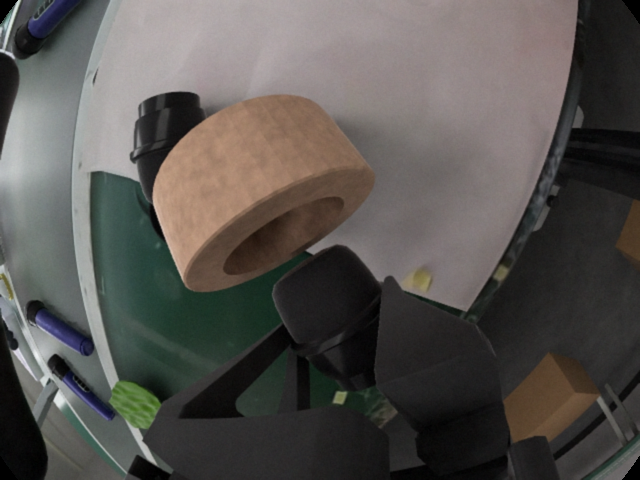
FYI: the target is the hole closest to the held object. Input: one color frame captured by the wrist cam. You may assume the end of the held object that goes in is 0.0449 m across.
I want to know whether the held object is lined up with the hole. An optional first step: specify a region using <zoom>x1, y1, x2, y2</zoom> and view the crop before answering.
<zoom>80, 70, 410, 400</zoom>
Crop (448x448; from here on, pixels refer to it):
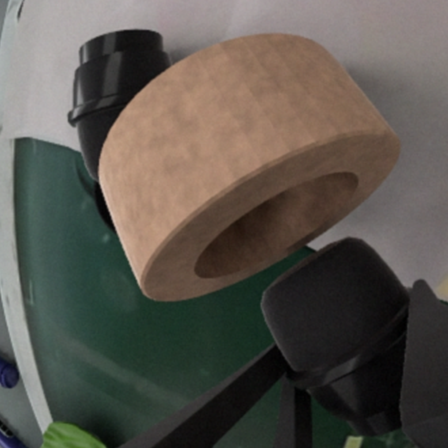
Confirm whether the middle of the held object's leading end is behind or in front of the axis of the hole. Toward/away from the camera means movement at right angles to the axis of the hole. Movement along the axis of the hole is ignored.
behind
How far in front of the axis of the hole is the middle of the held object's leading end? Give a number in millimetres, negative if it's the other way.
-21.3
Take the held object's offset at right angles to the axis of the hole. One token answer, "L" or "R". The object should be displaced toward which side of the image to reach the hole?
L
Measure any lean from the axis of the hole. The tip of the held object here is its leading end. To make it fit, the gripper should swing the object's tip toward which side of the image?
Right
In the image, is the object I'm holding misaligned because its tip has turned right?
No
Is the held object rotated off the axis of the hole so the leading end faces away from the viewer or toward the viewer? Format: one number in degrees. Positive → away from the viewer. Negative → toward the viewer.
-9
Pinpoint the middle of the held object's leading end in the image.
(302, 259)
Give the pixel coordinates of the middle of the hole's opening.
(279, 230)
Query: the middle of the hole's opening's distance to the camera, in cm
9.8 cm
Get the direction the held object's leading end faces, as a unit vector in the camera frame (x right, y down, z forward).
[-0.55, -0.83, 0.04]
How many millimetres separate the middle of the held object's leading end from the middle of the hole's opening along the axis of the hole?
6.7 mm
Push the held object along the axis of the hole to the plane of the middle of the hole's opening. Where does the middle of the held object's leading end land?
(292, 241)
